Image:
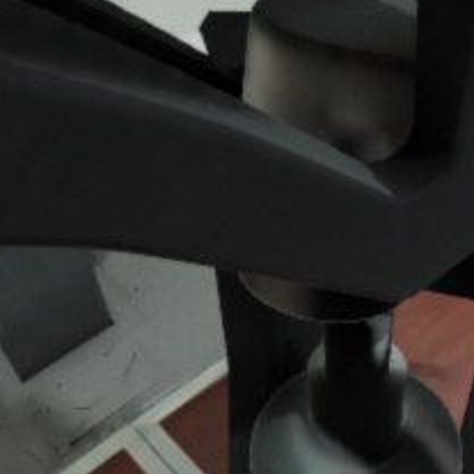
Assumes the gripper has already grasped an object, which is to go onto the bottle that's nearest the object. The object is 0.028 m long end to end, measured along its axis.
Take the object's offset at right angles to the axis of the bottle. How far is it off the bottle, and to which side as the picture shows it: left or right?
3.6 mm to the left
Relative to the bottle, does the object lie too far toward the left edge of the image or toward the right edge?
It lies too far toward the left edge.
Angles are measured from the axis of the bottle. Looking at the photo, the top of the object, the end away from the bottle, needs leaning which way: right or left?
left
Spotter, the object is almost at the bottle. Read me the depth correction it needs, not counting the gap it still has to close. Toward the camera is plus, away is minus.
-3.2 mm
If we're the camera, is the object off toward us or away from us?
toward us
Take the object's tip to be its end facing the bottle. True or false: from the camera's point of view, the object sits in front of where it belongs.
True
